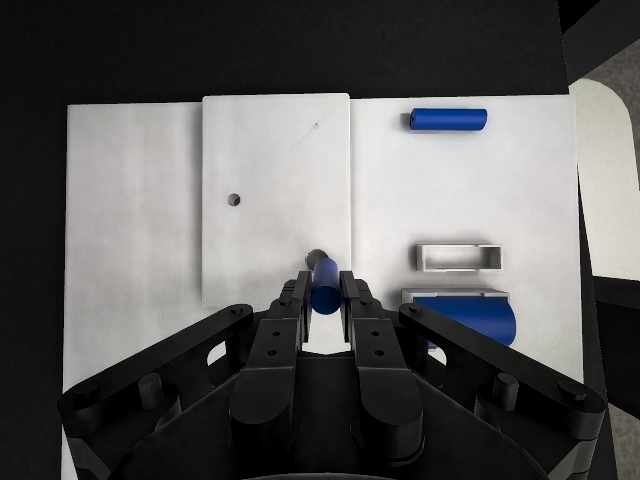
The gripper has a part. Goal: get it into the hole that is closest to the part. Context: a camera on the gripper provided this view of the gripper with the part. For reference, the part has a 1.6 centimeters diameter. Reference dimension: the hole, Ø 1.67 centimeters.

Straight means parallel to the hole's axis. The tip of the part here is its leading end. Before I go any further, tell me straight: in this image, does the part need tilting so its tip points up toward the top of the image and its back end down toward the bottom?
No
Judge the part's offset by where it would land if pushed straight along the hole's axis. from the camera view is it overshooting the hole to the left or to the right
to the right
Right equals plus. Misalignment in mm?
6.5 mm
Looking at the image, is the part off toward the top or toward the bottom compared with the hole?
It's off toward the bottom of the image.
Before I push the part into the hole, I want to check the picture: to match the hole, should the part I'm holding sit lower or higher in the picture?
higher
